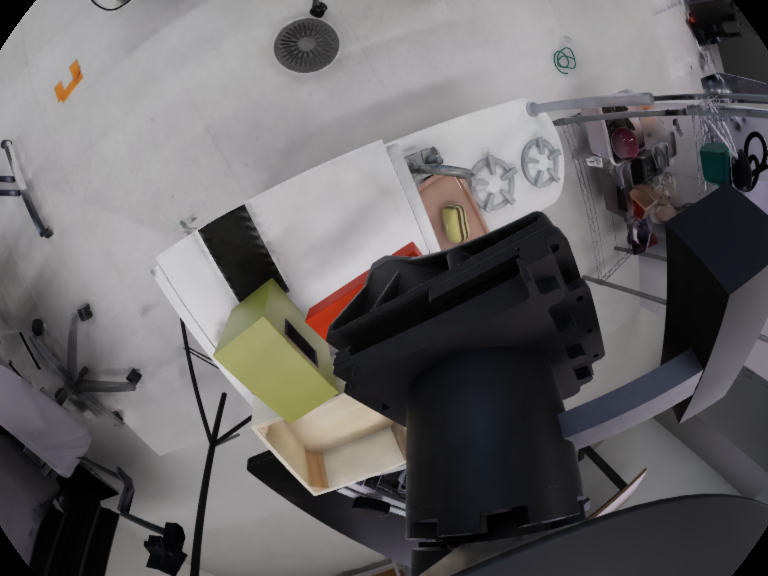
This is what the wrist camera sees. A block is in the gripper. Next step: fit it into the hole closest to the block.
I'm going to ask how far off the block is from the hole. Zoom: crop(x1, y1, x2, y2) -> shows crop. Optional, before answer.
crop(250, 290, 350, 390)
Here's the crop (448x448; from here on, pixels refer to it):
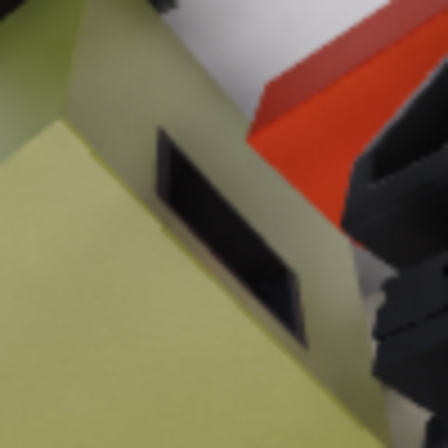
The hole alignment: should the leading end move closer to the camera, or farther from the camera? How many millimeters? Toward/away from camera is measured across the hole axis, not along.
Can't tell exactly from this view: somewhere between 6.0 mm closer and 5.0 mm farther. I'd look again from closer, or from another side.
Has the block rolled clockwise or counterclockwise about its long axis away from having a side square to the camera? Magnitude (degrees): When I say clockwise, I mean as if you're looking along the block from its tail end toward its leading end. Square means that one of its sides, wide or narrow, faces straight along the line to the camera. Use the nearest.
counterclockwise, 26°
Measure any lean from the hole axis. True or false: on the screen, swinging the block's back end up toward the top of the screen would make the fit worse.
False
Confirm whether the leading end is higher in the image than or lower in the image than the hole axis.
higher
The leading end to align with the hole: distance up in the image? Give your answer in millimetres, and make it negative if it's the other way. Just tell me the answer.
-1.8
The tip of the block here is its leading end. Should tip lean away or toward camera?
toward
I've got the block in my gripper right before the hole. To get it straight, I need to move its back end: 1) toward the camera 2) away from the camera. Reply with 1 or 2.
2
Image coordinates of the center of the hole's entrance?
(231, 237)
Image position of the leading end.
(311, 167)
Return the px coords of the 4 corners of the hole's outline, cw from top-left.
(169, 141), (287, 269), (296, 335), (167, 201)
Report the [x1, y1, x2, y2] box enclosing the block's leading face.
[243, 82, 373, 252]
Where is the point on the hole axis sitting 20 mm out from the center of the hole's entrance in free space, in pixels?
(324, 171)
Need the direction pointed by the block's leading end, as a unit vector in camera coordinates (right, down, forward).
[-0.81, 0.50, 0.31]
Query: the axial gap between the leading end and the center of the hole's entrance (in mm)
19.3 mm
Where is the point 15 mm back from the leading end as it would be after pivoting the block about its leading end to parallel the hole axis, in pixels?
(384, 115)
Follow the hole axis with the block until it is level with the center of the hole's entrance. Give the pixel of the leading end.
(220, 232)
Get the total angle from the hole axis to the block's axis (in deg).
19°
